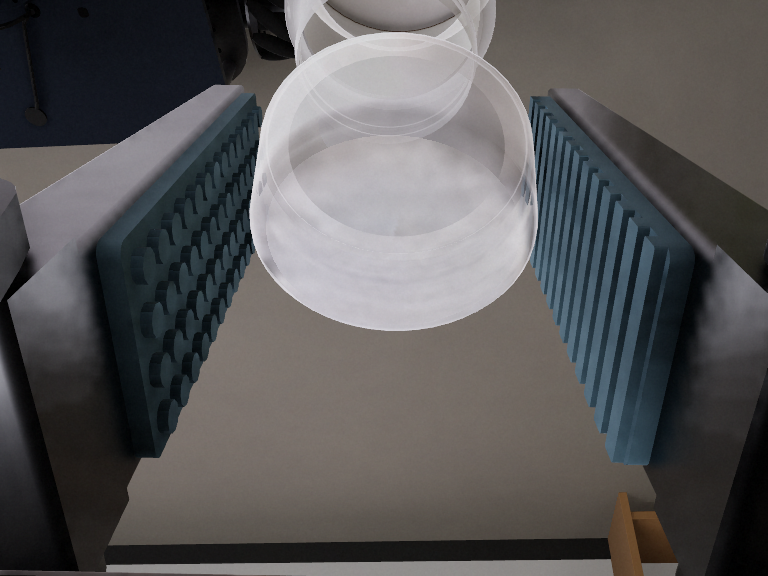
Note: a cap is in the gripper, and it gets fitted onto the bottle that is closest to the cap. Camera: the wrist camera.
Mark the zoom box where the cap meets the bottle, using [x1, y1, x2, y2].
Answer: [200, 0, 650, 450]
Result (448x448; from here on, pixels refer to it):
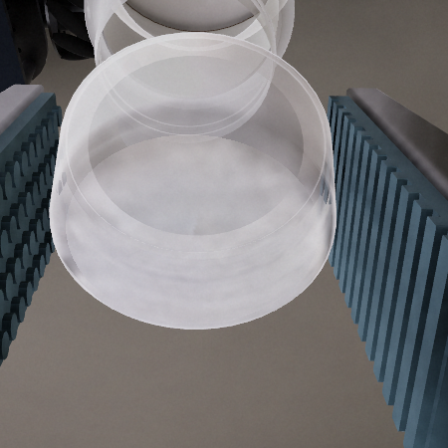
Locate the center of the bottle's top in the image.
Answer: (184, 61)
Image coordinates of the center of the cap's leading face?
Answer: (195, 155)
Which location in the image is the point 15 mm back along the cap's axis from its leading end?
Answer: (192, 217)
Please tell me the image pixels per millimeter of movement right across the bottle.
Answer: 5.4
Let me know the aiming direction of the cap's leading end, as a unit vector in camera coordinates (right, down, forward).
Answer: [0.04, -0.72, 0.69]
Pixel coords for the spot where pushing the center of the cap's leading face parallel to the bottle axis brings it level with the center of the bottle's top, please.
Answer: (199, 65)
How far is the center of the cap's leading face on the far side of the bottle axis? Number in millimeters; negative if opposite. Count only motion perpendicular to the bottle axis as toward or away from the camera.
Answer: 0.6
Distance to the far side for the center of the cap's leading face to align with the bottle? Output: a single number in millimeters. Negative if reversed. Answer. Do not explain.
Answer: -0.6
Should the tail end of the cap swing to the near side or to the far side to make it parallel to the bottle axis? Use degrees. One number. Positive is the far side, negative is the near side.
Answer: 1.4
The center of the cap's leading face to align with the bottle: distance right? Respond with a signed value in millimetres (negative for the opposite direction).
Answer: -2.8
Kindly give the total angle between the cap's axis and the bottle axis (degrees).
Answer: 1.4 degrees
